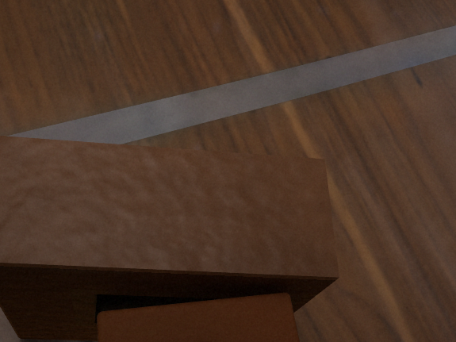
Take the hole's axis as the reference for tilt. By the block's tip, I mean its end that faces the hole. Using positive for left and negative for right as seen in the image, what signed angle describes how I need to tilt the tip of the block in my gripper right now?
-8°

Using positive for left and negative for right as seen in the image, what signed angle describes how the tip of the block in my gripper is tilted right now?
8°

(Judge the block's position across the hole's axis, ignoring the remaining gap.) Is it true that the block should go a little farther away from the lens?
Yes

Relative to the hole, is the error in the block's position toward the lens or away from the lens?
Toward the lens

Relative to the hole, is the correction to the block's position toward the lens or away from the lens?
Away from the lens

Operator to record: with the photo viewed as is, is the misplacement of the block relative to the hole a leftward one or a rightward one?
Rightward
